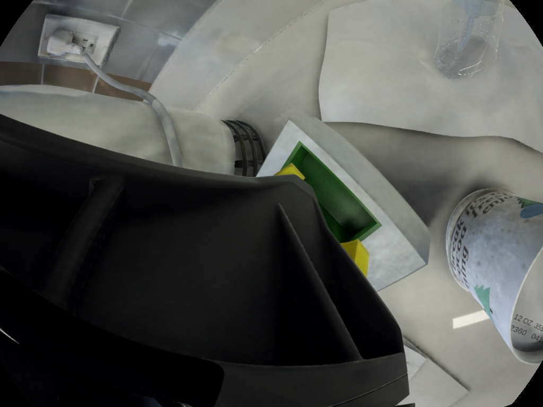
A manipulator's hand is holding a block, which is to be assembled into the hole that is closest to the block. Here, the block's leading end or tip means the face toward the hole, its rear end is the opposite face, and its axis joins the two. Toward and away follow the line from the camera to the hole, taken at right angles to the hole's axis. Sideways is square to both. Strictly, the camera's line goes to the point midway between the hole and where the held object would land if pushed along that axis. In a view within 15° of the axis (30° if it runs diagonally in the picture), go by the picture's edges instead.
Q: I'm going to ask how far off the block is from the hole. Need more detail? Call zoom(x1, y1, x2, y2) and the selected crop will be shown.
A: zoom(190, 110, 410, 330)
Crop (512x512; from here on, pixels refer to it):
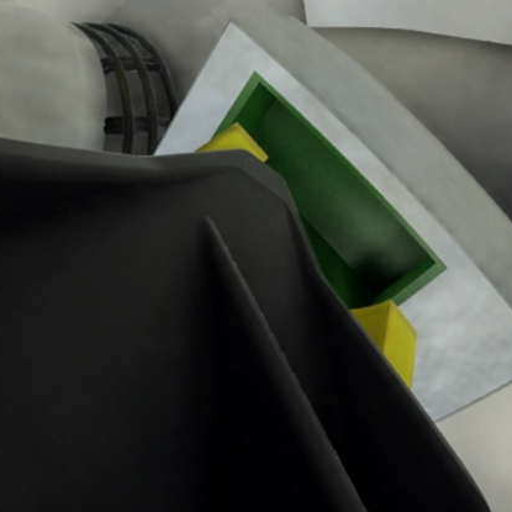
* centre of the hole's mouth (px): [310, 209]
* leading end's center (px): [284, 266]
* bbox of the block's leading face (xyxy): [154, 121, 417, 382]
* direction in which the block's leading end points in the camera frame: [0.42, -0.37, 0.83]
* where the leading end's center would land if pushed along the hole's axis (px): [329, 228]

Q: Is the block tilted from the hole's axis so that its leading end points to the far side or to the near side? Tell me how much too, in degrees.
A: far side, 11 deg

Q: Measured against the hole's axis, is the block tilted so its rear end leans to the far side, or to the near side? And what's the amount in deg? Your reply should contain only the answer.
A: near side, 11 deg

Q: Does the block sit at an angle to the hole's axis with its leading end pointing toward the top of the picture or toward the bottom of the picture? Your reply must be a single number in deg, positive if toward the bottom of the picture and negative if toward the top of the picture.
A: -10

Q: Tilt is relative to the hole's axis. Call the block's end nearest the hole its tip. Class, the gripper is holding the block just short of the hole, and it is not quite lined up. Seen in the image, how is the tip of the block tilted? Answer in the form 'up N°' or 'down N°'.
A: up 10°

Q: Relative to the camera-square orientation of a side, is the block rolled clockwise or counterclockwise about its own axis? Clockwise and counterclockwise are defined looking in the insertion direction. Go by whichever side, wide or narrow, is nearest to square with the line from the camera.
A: clockwise

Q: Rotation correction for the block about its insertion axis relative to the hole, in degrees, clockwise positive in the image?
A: -8

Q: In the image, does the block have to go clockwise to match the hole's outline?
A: No.

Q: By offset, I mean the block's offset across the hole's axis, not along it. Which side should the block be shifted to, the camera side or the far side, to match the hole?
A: The far side, 1.2 mm.

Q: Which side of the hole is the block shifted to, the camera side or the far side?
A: The camera side, 1.2 mm.
